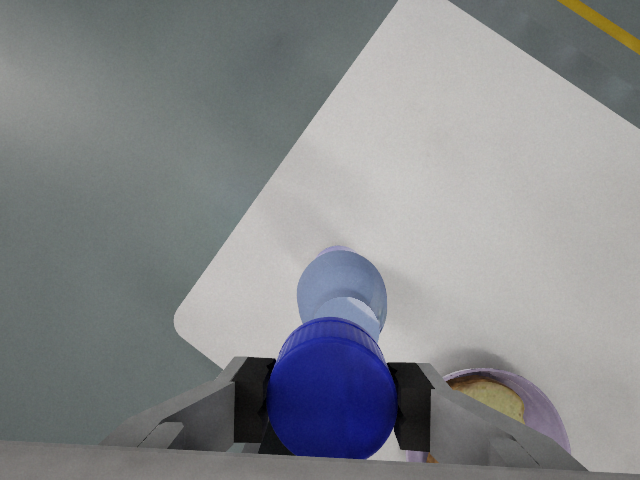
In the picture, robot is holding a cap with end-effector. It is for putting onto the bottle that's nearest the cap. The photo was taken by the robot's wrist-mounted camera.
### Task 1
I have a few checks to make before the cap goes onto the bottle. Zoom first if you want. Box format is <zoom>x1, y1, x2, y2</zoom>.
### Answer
<zoom>210, 260, 430, 480</zoom>
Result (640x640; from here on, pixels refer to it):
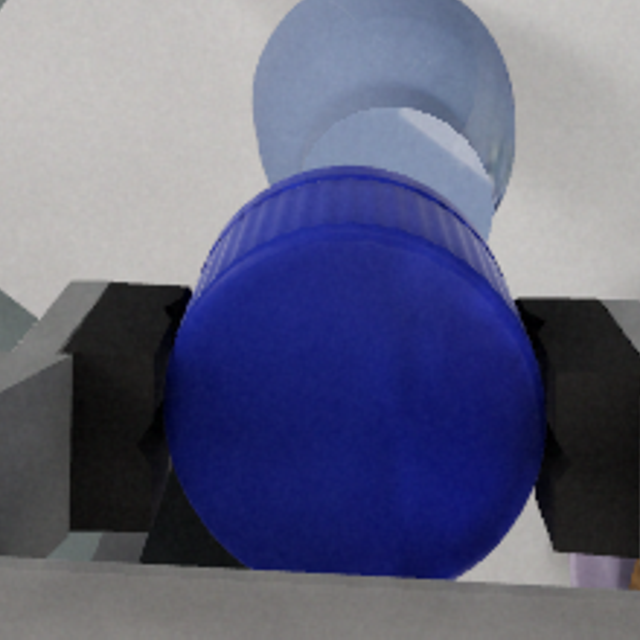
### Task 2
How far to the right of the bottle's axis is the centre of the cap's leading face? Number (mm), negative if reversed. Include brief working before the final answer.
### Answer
Leading end at (350, 320), bottle at (394, 203)
Gap along the axis ≈ 32.6 mm
Pushed straight on, it lands at (351, 214)
Its miss has a component of 43.7 px to the left
Scale that way ≈ 5.64 px/mm
Offset = 43.7 / 5.64 = 7.7 mm
Answer: -7.7
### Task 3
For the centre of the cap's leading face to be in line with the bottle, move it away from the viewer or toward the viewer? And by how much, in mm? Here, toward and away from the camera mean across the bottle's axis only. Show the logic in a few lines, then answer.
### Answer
Leading end at (350, 320), bottle at (394, 203)
Gap along the axis ≈ 32.6 mm
Pushed straight on, it lands at (351, 214)
Its miss has a component of 9.2 px away from the viewer
Scale that way ≈ 5.62 px/mm
Offset = 9.2 / 5.62 = 1.6 mm
Answer: 1.6 mm toward
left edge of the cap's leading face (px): (195, 327)
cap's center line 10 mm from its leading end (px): (350, 369)
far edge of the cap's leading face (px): (361, 478)
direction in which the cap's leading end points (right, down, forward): [0.05, 0.01, 1.00]
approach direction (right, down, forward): [0.05, -0.01, 1.00]
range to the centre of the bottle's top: 12.7 cm
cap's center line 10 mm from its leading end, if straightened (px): (350, 371)
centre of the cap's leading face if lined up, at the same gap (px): (410, 305)
